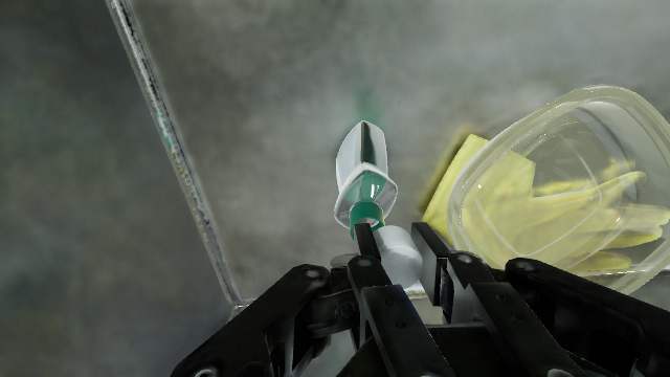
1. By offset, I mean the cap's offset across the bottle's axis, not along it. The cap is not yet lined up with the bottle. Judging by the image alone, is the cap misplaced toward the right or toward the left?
Toward the right
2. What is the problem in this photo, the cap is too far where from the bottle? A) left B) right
B
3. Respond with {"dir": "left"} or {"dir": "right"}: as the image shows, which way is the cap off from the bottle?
{"dir": "right"}
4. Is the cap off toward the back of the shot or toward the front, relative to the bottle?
Toward the front
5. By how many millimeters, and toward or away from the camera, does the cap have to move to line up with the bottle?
11.8 mm away from the camera.
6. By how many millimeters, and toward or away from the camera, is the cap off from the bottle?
11.8 mm toward the camera.
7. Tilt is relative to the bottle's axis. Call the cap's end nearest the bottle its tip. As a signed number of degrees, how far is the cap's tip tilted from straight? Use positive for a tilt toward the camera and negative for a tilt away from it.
-8°
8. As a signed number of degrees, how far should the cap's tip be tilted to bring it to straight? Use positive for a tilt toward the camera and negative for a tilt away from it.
+8°
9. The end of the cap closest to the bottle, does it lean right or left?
It leans left.
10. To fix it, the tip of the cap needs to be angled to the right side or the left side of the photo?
It needs to be angled to the right side.
